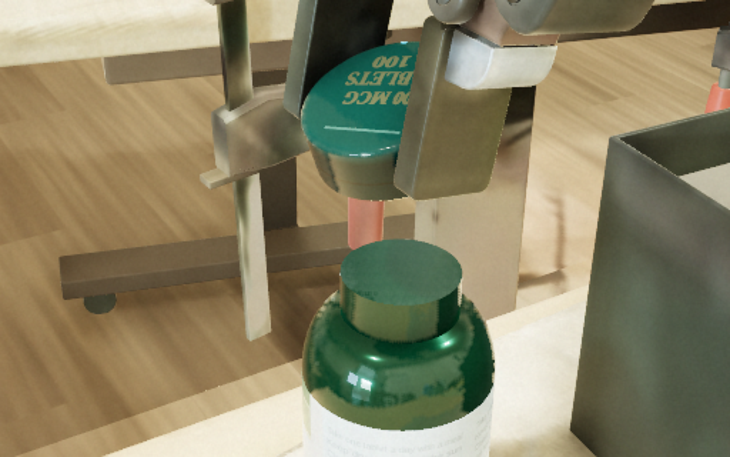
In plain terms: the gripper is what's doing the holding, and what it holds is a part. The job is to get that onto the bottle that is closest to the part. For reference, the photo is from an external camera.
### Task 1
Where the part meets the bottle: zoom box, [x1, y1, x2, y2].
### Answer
[230, 47, 640, 457]
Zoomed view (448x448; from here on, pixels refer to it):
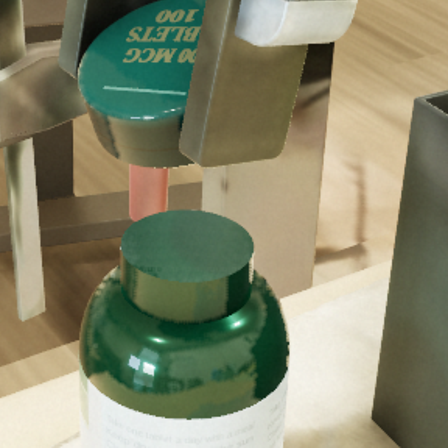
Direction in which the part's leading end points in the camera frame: [0.27, 0.71, 0.65]
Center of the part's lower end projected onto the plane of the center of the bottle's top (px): [182, 263]

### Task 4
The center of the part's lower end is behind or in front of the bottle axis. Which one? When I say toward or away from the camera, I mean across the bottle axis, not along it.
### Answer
In front

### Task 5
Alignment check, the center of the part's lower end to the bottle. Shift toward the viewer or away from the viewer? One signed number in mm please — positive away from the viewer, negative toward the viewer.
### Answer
+8.1

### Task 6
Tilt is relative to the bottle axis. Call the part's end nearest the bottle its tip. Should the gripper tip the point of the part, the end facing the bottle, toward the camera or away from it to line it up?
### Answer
Toward the camera

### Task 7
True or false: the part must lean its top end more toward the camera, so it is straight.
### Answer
False

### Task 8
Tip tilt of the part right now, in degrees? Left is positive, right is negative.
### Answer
-16°
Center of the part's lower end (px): [187, 103]
